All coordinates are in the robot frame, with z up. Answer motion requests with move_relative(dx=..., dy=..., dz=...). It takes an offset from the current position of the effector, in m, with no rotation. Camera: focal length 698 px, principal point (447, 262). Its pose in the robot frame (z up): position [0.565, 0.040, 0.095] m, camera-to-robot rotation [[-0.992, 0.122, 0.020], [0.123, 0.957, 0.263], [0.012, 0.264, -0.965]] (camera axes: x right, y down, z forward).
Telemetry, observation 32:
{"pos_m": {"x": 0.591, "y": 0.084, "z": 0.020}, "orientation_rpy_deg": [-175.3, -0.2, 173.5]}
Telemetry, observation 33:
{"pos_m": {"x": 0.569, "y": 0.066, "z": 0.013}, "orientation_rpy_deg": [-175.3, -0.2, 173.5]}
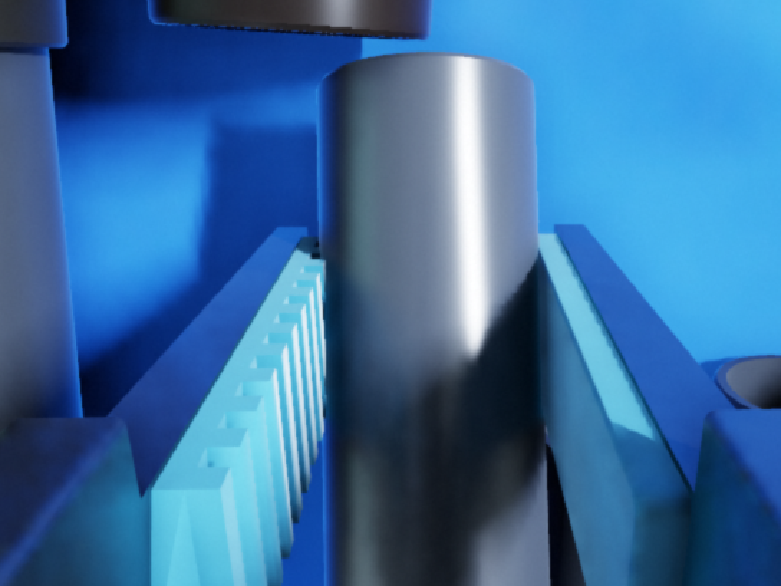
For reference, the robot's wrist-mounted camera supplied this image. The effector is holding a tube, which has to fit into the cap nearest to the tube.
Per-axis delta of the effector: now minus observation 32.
{"x": -0.022, "y": -0.018, "z": -0.007}
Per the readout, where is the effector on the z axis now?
0.013
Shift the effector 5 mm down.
move_relative(dx=0.000, dy=0.000, dz=-0.005)
